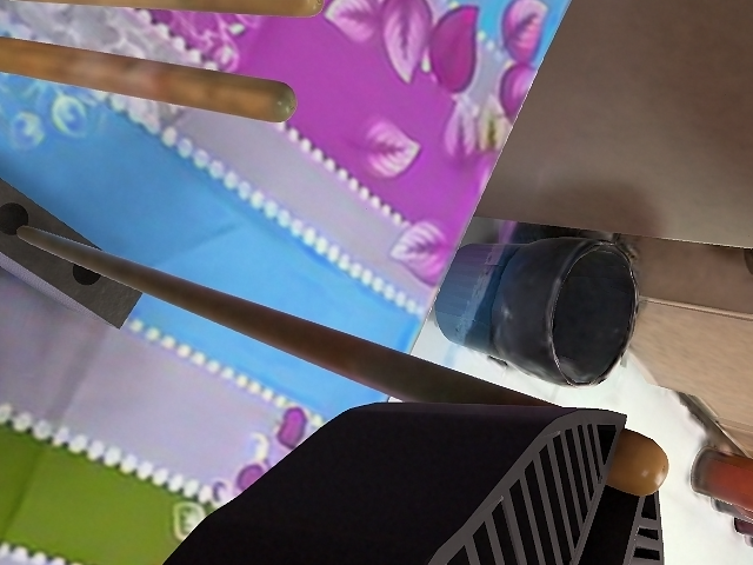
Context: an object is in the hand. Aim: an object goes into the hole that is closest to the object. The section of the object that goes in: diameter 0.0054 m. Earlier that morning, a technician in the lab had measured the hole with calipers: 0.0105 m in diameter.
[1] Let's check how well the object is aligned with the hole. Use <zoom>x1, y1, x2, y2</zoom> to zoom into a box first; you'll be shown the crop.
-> <zoom>0, 160, 120, 280</zoom>
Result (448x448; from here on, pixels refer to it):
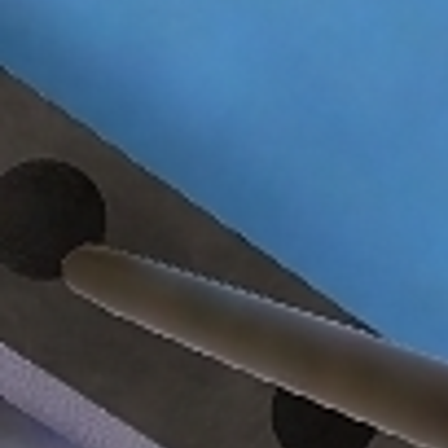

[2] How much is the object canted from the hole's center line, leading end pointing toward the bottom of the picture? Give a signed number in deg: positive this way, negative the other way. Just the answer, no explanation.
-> -2

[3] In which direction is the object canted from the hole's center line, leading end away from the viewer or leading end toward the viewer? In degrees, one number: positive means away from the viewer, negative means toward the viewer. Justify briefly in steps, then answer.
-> If it were straight, the object would be seen about 20° from end-on
It's seen about 18° from end-on
Its tail end leans 20 - 18 = 2° toward the viewer, so its leading end points away from the viewer
Answer: 2

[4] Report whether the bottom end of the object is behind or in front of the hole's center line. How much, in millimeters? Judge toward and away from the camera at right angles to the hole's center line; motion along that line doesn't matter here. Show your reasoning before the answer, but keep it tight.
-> Leading end at x=81, y=266, hole at x=45, y=219
Gap along the axis ≈ 11.3 mm
Pushed straight in, it lands at x=35, y=255
Its miss has a component of 1.3 px toward the viewer
Scale that way ≈ 11.8 px/mm
Offset = 1.3 / 11.8 = 0.1 mm
Answer: In front, 0.1 mm
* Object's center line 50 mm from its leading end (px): x=290, y=345
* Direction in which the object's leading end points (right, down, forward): [-0.61, -0.16, 0.77]
